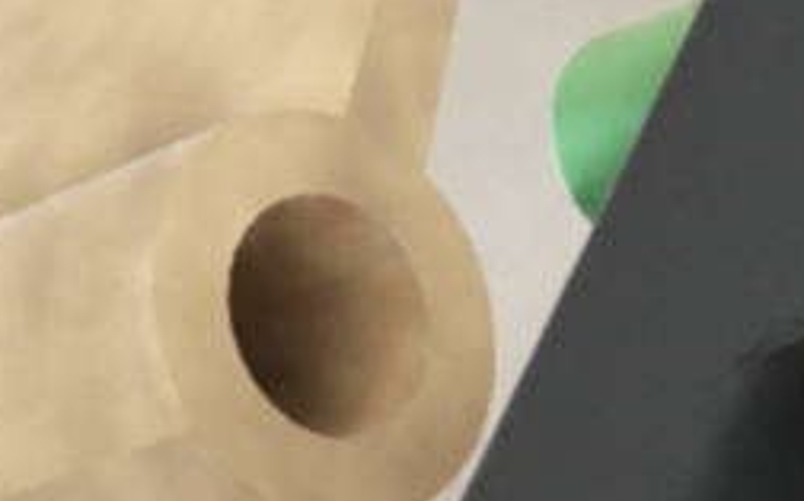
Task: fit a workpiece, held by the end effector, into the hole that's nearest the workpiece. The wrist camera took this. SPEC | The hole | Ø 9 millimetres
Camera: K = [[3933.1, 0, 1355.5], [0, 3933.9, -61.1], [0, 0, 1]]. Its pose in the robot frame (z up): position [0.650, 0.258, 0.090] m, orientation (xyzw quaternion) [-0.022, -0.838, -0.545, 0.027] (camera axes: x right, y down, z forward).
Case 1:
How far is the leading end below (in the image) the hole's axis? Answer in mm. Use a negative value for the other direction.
-2
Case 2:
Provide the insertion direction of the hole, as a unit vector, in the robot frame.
[0.80, 0.60, 0.00]
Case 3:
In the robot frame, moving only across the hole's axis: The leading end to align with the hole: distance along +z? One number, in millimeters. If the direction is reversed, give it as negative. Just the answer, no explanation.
0
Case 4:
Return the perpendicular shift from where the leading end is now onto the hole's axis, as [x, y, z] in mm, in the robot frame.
[-1.7, 2.2, 0.4]
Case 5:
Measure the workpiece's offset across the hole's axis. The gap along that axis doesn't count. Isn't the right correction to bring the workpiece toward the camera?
No
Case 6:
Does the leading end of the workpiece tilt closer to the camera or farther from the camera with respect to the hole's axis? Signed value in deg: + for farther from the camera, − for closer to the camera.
-0.1
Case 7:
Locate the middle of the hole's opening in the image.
(331, 315)
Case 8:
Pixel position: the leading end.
(613, 153)
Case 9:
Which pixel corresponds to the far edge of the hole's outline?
(419, 281)
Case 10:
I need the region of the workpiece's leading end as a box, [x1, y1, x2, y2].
[523, 40, 698, 268]
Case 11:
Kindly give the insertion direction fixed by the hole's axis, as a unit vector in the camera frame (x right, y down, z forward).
[-0.79, 0.30, 0.53]
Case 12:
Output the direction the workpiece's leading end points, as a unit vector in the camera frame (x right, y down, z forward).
[-0.80, 0.28, 0.53]
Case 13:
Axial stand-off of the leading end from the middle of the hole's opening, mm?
18 mm
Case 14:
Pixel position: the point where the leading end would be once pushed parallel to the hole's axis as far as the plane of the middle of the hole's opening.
(267, 287)
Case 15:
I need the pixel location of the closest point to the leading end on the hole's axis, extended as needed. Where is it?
(675, 185)
